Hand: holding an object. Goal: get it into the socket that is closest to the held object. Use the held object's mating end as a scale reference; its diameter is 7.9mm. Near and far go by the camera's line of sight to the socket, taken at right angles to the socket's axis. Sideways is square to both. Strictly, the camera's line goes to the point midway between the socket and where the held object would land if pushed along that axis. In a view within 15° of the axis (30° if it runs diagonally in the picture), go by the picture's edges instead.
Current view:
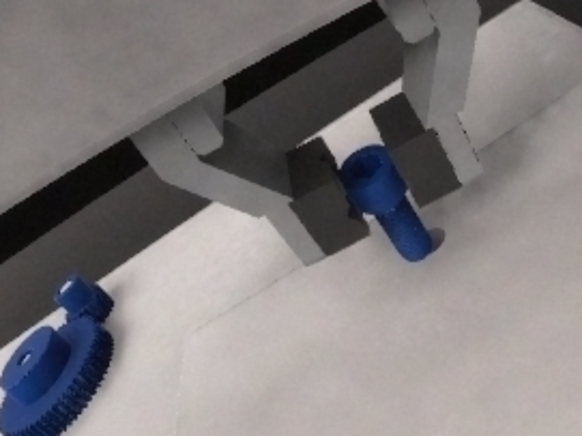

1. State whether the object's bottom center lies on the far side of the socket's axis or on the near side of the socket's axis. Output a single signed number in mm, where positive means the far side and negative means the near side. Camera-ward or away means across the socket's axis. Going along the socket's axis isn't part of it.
-1

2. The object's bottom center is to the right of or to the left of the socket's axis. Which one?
left

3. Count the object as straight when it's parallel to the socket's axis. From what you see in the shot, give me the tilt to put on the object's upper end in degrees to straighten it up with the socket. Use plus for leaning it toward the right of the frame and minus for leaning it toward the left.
-4°

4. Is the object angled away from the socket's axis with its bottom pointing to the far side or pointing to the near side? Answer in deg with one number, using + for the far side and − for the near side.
13

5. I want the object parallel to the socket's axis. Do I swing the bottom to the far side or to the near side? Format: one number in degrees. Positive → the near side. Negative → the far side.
13
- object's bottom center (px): [416, 247]
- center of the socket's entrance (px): [427, 241]
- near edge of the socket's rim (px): [434, 250]
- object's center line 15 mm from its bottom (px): [390, 206]
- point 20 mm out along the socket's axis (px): [380, 179]
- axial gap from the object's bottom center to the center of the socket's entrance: 1 mm
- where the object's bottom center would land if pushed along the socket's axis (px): [419, 251]
